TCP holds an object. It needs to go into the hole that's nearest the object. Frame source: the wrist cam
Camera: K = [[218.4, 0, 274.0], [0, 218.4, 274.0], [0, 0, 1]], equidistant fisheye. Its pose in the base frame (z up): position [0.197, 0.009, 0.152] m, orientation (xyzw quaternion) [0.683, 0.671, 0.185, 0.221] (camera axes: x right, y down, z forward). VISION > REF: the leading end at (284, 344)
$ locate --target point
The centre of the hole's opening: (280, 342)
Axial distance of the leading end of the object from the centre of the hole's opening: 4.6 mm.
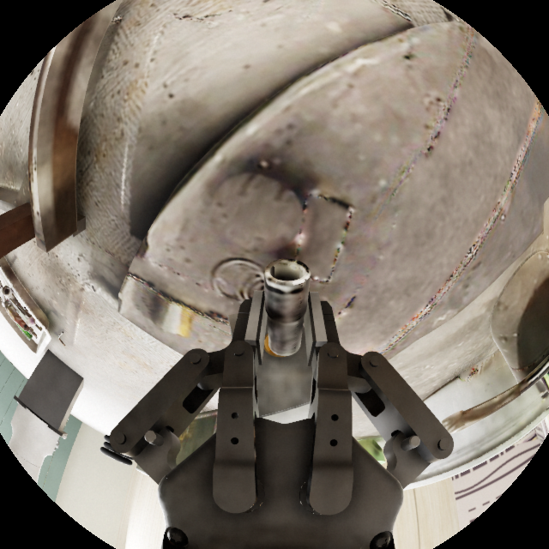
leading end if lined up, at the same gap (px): (280, 338)

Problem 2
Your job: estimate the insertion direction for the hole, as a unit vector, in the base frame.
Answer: [1.00, -0.01, 0.00]

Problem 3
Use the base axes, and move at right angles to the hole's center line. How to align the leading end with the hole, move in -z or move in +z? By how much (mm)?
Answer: 5.1 mm -z
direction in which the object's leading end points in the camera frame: [0.01, 0.82, 0.57]
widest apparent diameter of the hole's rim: 32 px
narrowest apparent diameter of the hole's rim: 24 px

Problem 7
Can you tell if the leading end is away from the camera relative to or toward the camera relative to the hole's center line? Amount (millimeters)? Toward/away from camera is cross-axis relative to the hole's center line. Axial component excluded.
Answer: 5.1 mm toward
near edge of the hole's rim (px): (280, 355)

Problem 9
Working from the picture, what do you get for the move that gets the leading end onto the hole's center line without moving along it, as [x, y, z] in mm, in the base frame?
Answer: [0.0, -2.8, -5.1]
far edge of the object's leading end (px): (284, 332)
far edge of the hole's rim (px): (280, 330)

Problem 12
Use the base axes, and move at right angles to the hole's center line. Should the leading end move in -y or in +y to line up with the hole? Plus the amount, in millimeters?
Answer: 2.8 mm -y
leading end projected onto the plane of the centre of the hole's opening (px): (284, 348)

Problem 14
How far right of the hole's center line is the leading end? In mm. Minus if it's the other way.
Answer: 2.7

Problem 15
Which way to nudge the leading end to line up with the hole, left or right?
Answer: left
